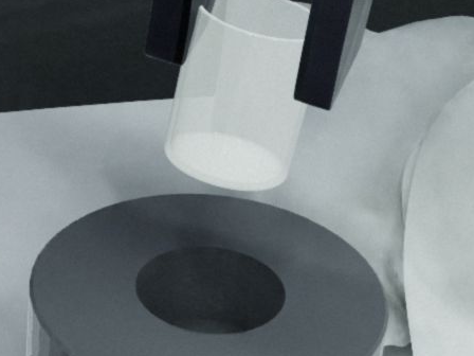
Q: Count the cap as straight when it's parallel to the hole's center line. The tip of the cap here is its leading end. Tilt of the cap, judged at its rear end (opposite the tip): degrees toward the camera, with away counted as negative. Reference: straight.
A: -8.0°
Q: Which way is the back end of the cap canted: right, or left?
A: It's canted right.
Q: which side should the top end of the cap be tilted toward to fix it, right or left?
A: left
